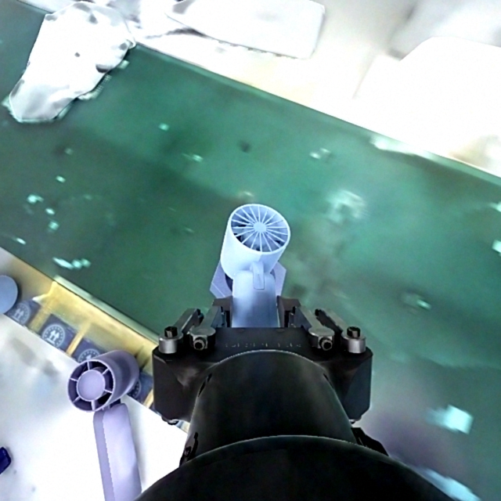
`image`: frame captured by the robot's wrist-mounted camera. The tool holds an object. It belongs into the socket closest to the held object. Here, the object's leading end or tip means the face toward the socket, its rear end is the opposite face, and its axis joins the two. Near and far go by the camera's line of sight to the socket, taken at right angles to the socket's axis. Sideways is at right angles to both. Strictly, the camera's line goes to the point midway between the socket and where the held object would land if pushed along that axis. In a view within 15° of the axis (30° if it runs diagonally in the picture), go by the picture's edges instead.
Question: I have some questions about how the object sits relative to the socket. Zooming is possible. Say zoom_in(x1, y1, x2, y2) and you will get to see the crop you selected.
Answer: zoom_in(160, 200, 300, 340)
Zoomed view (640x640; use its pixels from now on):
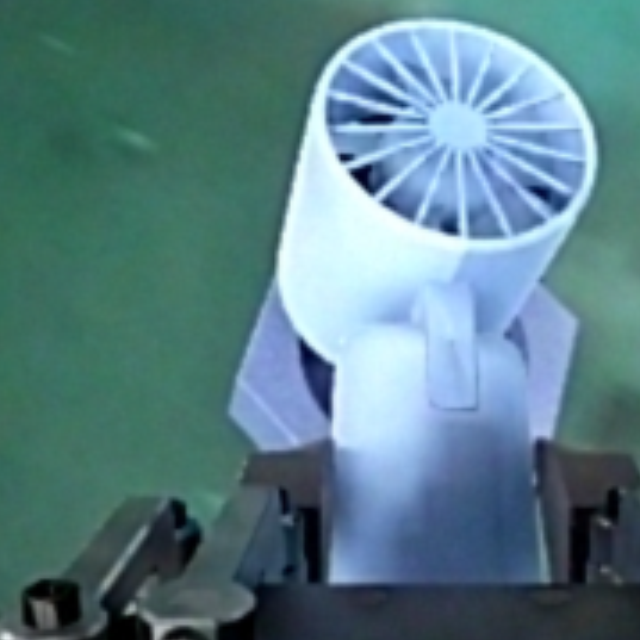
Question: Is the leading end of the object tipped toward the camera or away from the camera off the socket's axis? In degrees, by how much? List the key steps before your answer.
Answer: If it were straight, the object would be seen about 26° from end-on
It's seen about 35° from end-on
Its rear end leans 35 - 26 = 9° away from the camera, so its leading end points toward the camera
Final answer: 9 degrees toward
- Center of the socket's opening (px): [415, 348]
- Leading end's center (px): [395, 283]
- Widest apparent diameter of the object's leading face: 236 px
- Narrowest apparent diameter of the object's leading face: 193 px
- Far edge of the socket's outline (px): [462, 256]
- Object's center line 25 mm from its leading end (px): [421, 218]
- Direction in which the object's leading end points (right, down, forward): [-0.23, 0.56, 0.80]
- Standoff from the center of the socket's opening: 31.6 mm
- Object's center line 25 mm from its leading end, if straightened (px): [418, 233]
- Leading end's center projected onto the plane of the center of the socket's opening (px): [370, 336]
